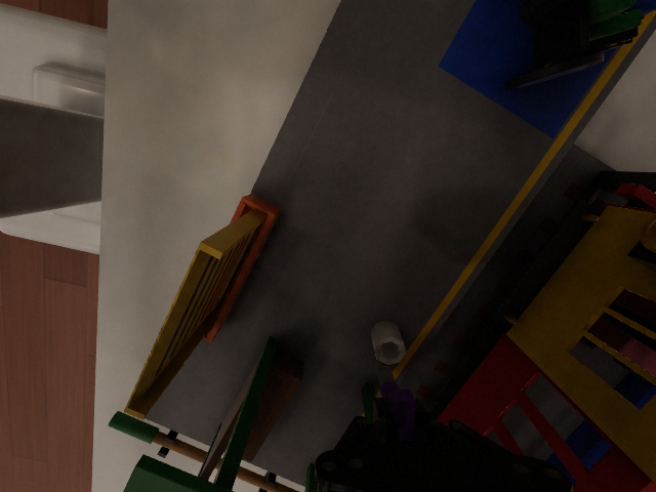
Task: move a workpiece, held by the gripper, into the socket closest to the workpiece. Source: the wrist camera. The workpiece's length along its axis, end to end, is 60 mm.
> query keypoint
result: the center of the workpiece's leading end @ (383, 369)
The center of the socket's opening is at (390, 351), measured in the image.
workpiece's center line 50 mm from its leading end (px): (398, 418)
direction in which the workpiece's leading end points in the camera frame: [0.01, -0.14, 0.99]
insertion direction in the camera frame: [0.02, -0.26, 0.96]
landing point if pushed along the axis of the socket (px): (381, 362)

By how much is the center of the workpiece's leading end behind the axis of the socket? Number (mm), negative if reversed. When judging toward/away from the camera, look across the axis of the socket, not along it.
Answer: 7.8

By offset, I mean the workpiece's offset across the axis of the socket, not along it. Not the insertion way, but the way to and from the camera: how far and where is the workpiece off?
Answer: 7.8 mm too far from the camera

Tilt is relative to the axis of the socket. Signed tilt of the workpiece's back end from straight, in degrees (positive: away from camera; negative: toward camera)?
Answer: -7°

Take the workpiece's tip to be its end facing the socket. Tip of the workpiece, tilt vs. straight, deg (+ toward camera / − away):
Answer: -7°

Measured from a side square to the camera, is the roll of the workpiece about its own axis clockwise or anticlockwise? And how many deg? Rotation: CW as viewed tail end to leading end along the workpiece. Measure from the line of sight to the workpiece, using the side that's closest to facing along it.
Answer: clockwise, 18°

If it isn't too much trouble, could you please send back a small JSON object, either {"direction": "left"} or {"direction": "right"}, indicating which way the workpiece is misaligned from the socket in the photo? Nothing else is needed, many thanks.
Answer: {"direction": "left"}

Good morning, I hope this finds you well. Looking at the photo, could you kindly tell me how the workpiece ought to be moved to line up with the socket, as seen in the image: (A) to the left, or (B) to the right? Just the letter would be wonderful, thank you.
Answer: B
